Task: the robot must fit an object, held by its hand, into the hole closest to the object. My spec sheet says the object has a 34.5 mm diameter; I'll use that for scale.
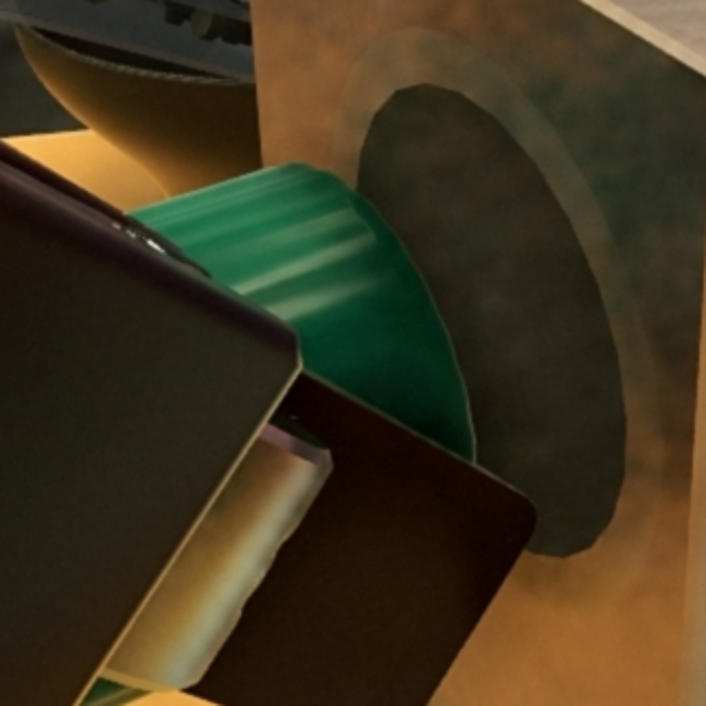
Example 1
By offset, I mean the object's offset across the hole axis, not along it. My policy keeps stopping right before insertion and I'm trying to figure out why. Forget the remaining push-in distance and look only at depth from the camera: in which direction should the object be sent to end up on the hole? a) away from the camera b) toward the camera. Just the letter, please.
b
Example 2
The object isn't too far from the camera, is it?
Yes, it is.
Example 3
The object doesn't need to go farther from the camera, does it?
No, it doesn't.
